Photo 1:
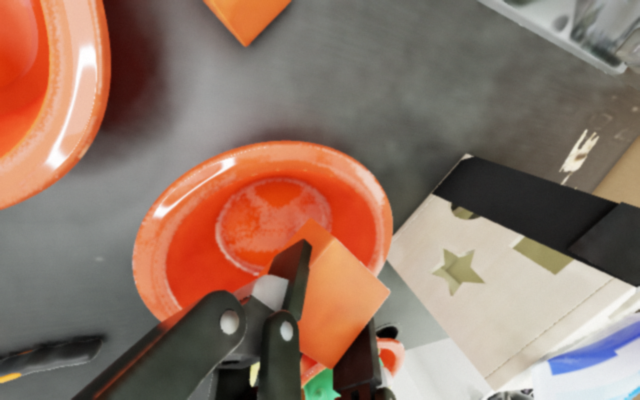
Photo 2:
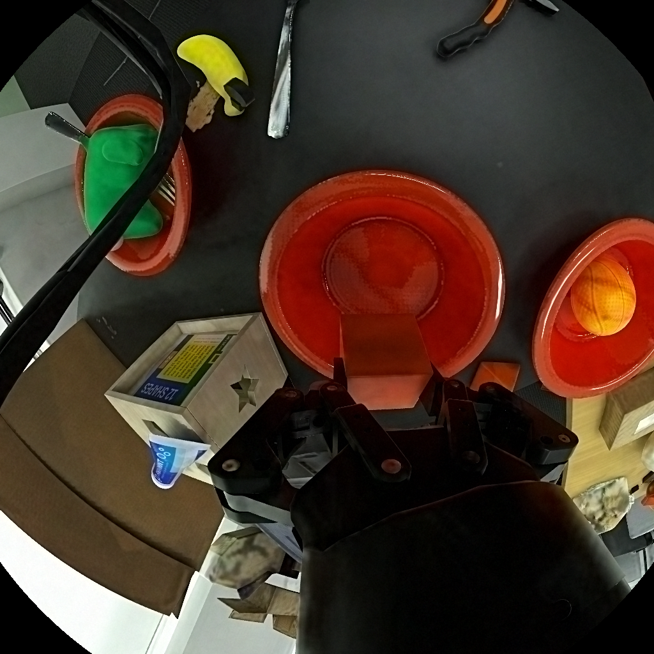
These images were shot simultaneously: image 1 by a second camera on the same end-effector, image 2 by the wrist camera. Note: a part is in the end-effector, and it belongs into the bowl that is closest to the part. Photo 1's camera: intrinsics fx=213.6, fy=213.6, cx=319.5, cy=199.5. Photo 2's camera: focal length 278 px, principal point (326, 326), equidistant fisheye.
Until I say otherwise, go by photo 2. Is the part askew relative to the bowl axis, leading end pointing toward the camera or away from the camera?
toward

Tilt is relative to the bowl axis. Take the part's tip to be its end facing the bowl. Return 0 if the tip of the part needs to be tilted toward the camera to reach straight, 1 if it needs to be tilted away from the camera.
1

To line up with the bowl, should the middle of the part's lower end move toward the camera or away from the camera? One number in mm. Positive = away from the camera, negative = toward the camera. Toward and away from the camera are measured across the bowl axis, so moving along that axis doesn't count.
-15.3

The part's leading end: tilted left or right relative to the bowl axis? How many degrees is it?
left, 14°

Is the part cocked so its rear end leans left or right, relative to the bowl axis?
right
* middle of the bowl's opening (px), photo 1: (289, 267)
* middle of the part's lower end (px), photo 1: (309, 265)
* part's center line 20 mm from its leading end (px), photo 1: (320, 280)
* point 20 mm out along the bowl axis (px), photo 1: (295, 289)
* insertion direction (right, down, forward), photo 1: [-0.31, -0.46, 0.83]
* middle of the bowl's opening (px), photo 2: (376, 306)
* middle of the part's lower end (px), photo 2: (374, 335)
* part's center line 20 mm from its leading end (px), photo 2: (376, 360)
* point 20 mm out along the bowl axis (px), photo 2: (373, 322)
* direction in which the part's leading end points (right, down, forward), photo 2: [0.01, -0.78, 0.63]
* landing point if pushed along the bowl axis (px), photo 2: (376, 324)
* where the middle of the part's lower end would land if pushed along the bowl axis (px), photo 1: (304, 252)

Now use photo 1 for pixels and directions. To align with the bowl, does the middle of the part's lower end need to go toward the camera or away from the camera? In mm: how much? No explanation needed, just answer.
away, 8.3 mm

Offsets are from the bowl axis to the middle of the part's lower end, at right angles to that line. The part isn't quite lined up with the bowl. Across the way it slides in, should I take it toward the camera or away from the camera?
away

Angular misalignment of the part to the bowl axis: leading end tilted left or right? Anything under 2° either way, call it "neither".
left
